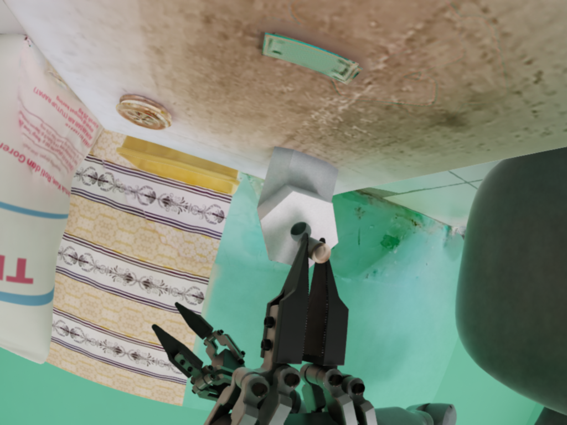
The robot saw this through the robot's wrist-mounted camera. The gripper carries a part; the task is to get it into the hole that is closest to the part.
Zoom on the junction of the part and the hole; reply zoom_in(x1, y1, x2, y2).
zoom_in(250, 190, 350, 290)
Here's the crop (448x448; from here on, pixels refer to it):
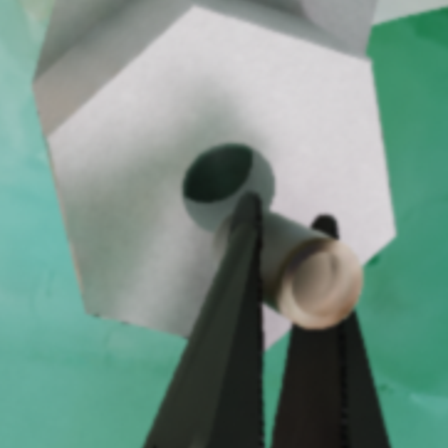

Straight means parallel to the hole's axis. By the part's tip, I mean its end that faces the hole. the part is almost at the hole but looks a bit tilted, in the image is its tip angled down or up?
its tip is angled down.

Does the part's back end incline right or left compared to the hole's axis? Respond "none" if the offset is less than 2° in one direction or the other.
Right

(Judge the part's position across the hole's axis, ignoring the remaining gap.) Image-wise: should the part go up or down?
Up

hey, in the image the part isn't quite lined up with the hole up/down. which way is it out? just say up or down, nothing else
down

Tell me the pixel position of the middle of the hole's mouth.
(229, 189)

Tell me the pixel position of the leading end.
(248, 245)

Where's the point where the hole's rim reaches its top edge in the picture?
(230, 142)

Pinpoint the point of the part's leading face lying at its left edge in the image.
(209, 249)

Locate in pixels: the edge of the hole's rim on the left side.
(181, 191)

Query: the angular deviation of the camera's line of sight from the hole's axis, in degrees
22°

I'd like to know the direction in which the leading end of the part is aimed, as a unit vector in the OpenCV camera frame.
[-0.29, -0.09, 0.95]

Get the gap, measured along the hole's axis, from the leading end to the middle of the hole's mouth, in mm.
6.4 mm

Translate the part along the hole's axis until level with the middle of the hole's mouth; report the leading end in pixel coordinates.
(236, 227)

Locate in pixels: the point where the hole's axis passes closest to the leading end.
(241, 206)
